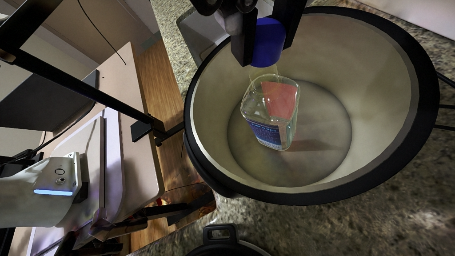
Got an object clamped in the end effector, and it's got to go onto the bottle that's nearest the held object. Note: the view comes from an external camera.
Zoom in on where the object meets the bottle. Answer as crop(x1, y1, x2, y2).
crop(210, 10, 310, 110)
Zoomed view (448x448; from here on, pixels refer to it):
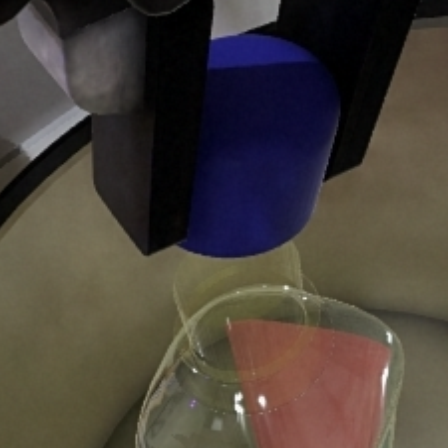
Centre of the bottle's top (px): (234, 274)
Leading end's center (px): (228, 194)
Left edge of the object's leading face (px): (143, 204)
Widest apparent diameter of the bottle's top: 133 px
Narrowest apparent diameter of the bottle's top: 93 px
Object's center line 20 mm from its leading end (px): (244, 85)
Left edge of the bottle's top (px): (172, 294)
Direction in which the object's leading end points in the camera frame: [0.09, 0.37, 0.92]
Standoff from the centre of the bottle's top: 16 mm
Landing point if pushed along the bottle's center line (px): (241, 257)
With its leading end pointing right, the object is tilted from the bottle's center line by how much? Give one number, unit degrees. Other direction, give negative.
-16
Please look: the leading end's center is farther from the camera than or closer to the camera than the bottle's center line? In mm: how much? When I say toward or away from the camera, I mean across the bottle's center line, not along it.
Farther, 4 mm
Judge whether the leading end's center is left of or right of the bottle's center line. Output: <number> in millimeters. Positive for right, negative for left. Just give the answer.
+2
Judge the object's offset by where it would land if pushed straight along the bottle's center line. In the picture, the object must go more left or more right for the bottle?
More left
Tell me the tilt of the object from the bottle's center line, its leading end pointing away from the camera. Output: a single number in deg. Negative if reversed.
+3
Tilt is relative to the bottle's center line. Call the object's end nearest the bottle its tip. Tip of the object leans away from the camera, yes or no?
Yes
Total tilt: 16°
